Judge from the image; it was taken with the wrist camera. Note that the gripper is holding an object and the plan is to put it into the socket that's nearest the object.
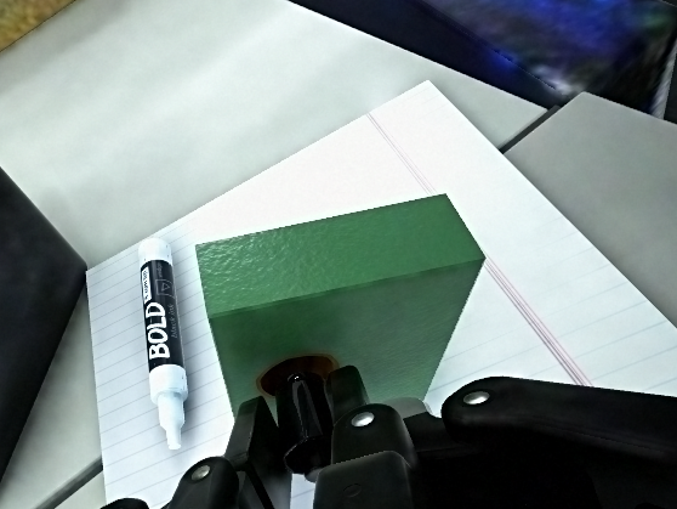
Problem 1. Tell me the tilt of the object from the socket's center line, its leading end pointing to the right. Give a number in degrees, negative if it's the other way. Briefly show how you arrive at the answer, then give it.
Leading end at (300, 388)
20 mm back along its center line: (315, 447)
If it were straight, that would be at (318, 453)
The difference has a component of 1.7 px to the left
At about 3.84 px/mm, that's 1.7 / 3.84 = 0.4 mm
Its rear end leans asin(0.4 / 20) = 1° that way, so its leading end points to the right
Answer: 1

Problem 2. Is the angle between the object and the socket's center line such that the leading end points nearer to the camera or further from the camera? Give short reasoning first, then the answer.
If it were straight, the object would be seen about 62° from end-on
It's seen about 52° from end-on
Its rear end leans 62 - 52 = 10° nearer to the camera, so its leading end points further from the camera
Answer: further

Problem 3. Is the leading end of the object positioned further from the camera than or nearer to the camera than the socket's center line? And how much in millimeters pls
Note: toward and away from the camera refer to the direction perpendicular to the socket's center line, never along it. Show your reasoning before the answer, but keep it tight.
Leading end at (300, 388), socket at (298, 377)
Gap along the axis ≈ 2.1 mm
Pushed straight in, it lands at (298, 381)
Its miss has a component of 4.5 px further from the camera
Scale that way ≈ 1.68 px/mm
Offset = 4.5 / 1.68 = 2.7 mm
Answer: 2.7 mm further

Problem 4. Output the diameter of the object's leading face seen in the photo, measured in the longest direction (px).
52

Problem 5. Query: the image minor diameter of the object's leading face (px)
32

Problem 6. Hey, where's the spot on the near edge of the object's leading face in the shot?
(295, 371)

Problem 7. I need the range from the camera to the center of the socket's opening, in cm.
14.6 cm
